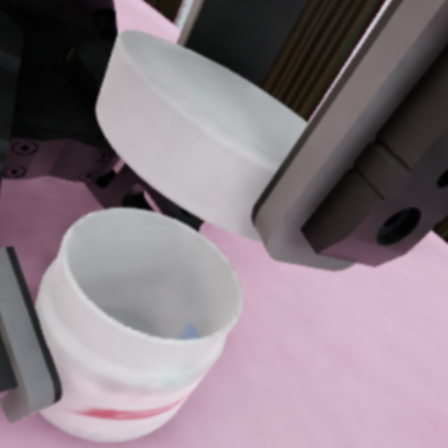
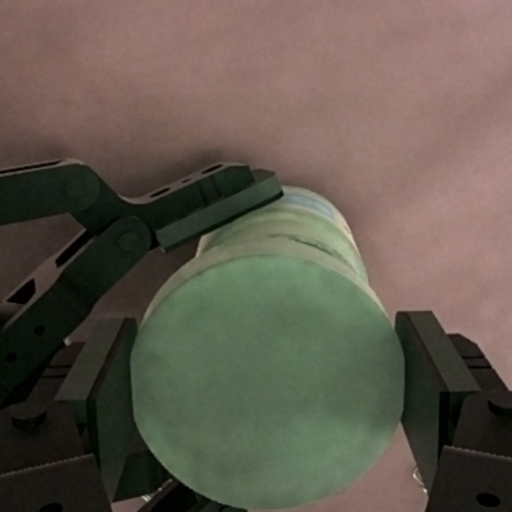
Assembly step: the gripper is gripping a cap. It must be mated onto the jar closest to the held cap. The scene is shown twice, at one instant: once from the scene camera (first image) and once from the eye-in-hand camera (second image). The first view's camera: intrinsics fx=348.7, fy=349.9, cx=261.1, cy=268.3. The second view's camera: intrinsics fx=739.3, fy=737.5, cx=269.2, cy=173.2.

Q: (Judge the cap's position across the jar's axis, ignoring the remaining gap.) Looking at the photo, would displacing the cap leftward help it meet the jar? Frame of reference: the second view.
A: No
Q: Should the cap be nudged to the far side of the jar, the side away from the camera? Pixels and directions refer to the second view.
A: Yes
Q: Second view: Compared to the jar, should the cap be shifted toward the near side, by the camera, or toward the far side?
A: Toward the far side, 4.3 mm.
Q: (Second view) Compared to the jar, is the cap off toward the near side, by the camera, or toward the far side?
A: Toward the near side, 4.3 mm.
